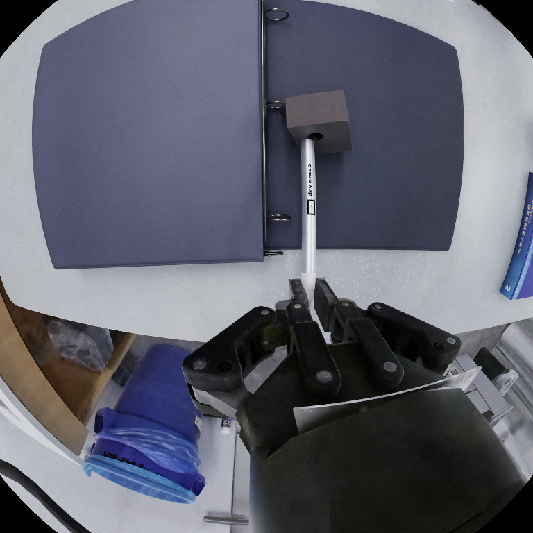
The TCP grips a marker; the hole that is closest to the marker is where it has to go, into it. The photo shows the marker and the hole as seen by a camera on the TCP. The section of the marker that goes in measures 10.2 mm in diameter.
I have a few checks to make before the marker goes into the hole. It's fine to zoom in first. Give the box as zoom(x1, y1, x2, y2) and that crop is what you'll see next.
zoom(260, 100, 360, 200)
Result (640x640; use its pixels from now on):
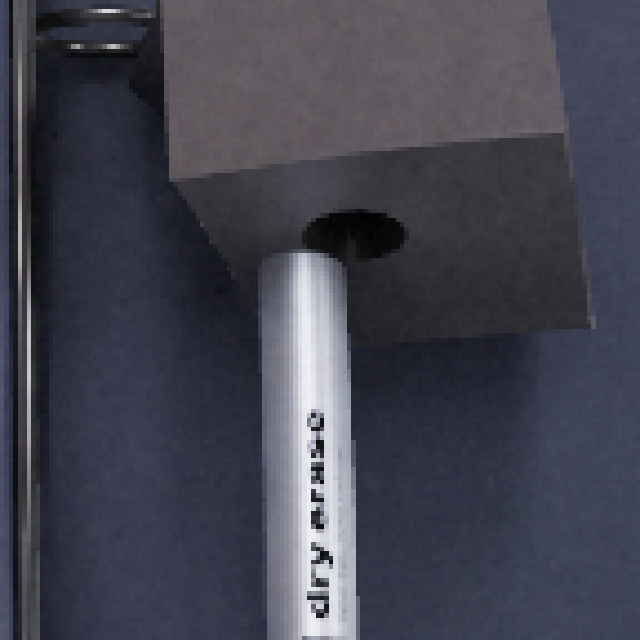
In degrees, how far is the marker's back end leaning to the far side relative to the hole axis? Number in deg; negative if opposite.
1
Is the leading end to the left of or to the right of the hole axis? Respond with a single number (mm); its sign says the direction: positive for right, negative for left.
-6.6
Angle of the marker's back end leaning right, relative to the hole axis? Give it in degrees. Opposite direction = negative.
-1
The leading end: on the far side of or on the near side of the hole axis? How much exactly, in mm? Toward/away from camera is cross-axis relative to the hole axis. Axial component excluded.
5.7 mm to the far side
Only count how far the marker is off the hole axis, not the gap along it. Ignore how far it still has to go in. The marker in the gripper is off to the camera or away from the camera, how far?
Away from the camera, 5.7 mm.
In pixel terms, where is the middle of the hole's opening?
(354, 236)
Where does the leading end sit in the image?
(301, 266)
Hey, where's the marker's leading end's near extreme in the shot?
(298, 247)
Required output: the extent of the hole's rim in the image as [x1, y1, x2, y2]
[301, 210, 407, 260]
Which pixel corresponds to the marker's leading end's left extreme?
(258, 267)
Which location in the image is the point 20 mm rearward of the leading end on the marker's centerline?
(306, 415)
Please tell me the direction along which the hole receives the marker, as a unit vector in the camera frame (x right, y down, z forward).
[0.00, -1.00, -0.03]
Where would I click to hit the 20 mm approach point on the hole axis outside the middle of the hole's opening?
(365, 386)
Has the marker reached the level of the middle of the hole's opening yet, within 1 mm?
Yes
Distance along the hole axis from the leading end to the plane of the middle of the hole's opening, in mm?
0.8 mm
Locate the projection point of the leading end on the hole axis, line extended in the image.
(355, 241)
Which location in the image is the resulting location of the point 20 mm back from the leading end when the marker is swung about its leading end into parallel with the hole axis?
(309, 413)
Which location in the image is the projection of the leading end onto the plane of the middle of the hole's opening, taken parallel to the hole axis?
(300, 260)
